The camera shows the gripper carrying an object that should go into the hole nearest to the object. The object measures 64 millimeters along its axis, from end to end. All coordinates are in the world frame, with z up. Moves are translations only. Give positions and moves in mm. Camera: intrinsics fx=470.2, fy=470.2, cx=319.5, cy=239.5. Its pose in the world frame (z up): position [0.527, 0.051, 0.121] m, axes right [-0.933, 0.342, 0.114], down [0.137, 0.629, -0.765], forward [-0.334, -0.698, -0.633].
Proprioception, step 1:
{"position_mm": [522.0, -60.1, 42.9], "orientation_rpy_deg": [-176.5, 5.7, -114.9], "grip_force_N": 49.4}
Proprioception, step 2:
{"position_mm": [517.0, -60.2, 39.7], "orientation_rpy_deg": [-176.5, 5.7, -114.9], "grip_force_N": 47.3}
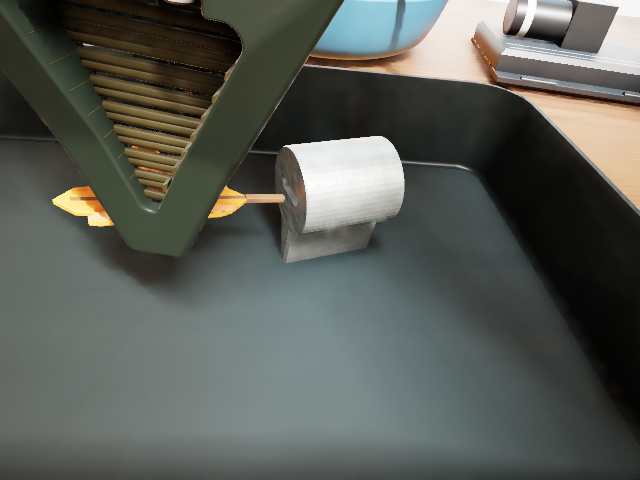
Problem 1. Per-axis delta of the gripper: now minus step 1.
[-5.0, -0.1, -3.2]
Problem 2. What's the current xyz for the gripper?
[517.0, -60.2, 39.7]
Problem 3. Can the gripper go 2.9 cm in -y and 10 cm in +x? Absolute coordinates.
[617.0, -89.2, 39.7]
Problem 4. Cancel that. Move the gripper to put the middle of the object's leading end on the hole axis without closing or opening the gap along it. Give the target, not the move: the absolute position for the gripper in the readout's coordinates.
[517.1, -62.6, 40.1]
